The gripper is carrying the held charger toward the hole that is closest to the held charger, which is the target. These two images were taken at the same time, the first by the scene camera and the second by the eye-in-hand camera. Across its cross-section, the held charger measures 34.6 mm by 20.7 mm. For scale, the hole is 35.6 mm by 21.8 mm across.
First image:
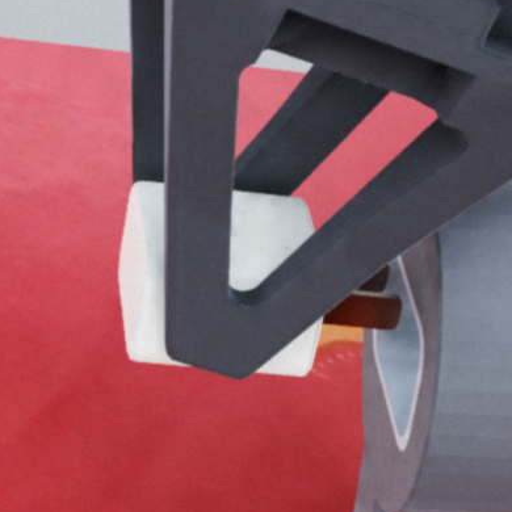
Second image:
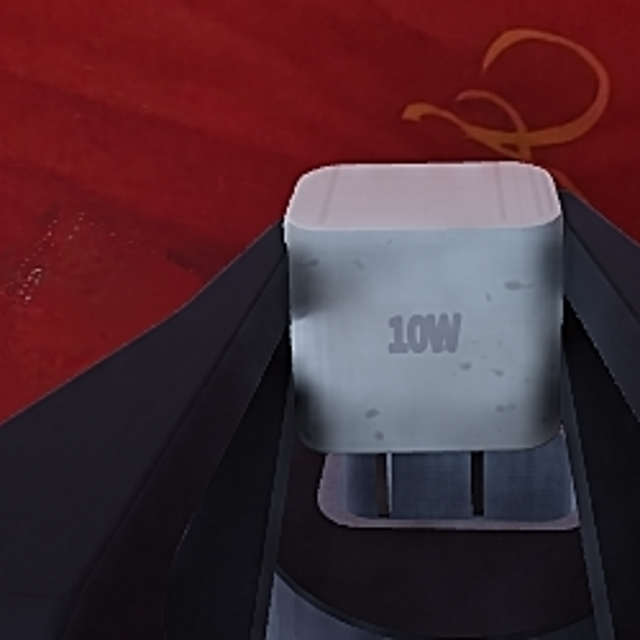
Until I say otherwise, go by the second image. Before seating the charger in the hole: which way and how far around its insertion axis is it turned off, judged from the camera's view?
counterclockwise 2°
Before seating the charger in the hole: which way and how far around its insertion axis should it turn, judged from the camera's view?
clockwise 2°
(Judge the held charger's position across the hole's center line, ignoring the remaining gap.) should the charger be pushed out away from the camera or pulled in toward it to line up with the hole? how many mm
pushed out away from the camera, 12.0 mm
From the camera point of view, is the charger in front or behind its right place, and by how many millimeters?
In front, 12.0 mm
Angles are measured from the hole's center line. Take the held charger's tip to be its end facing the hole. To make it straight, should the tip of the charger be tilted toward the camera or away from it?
The tip should be tilted 3° toward the camera.
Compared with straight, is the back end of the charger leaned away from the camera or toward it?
Toward the camera
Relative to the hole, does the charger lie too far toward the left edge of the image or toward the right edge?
It lies too far toward the left edge.
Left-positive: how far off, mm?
3.9 mm
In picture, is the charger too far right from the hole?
No
